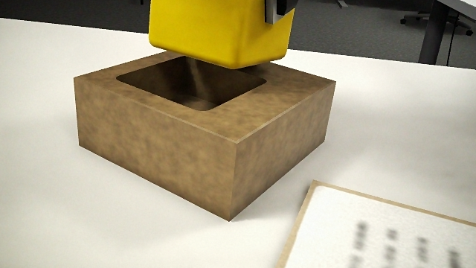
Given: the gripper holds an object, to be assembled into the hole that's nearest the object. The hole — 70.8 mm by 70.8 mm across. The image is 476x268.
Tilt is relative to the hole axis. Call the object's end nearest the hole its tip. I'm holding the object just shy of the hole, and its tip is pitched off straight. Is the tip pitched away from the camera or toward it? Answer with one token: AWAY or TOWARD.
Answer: TOWARD

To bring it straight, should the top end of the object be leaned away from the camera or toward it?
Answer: Lean it 5.9 degrees toward the camera.

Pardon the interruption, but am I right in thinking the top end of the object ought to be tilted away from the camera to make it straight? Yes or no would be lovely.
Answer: No

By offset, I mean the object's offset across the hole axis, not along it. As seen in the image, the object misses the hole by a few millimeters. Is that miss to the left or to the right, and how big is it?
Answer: To the right, 15.1 mm

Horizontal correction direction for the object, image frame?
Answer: left

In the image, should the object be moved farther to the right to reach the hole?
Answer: No

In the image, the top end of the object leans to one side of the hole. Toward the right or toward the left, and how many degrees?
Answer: Toward the right, 3.3°

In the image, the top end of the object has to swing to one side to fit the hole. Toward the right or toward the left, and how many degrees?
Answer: Toward the left, 3.3°

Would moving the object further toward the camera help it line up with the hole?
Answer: Yes

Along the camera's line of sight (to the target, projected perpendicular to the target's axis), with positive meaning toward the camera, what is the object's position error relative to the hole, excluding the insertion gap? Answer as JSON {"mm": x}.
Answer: {"mm": -24.1}

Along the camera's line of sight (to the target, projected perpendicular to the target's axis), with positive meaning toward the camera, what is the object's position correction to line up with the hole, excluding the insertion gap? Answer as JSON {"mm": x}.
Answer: {"mm": 24.1}
